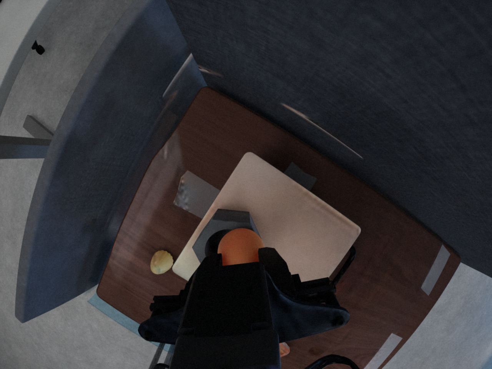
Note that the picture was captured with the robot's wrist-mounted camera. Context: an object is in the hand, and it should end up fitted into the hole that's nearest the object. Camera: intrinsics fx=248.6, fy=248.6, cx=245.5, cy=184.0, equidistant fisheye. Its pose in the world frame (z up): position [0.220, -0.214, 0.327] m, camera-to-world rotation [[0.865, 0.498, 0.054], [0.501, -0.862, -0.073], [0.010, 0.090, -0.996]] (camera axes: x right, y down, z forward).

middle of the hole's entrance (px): [228, 252]
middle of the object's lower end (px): [241, 250]
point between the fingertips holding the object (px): [241, 263]
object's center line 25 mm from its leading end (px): [241, 262]
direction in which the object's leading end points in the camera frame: [-0.01, -0.09, 1.00]
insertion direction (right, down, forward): [-0.01, -0.09, 1.00]
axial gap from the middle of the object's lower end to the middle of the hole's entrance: 1.5 mm
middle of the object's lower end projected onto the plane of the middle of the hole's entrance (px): [241, 249]
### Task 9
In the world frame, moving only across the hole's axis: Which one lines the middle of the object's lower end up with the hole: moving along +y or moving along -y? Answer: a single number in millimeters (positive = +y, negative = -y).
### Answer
-7.1
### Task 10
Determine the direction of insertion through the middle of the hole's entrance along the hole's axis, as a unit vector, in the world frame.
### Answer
[0.00, 0.00, -1.00]
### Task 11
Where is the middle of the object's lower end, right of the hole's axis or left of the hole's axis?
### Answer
right
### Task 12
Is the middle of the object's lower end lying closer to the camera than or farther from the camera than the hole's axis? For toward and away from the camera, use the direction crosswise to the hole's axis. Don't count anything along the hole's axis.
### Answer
closer
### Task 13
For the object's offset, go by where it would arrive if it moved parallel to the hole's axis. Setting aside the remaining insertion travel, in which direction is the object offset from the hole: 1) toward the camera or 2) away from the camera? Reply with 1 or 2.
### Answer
1
